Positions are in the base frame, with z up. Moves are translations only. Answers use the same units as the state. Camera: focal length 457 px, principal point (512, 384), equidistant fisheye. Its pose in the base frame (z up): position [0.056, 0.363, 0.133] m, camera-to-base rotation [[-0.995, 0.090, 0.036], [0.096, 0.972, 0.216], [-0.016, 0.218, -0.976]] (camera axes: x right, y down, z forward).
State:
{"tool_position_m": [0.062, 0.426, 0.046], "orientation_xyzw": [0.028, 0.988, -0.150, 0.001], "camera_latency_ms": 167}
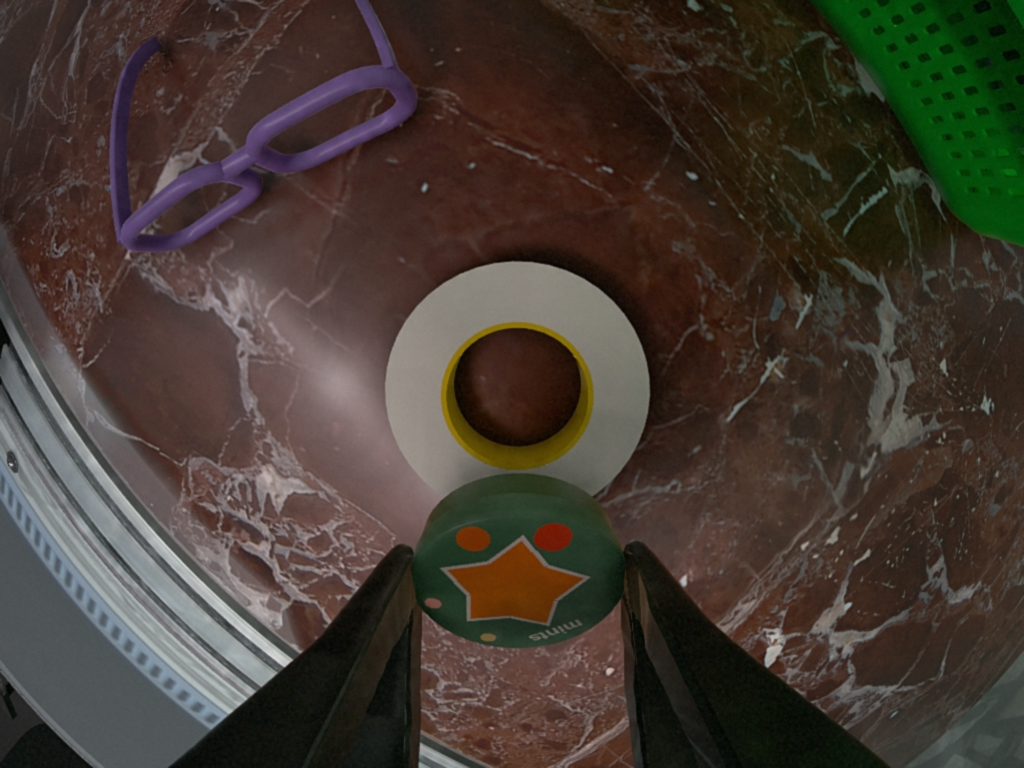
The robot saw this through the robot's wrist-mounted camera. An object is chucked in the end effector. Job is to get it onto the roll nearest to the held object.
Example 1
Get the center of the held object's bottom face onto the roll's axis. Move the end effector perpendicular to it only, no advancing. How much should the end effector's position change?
[-0.003, -0.031, 0.000]
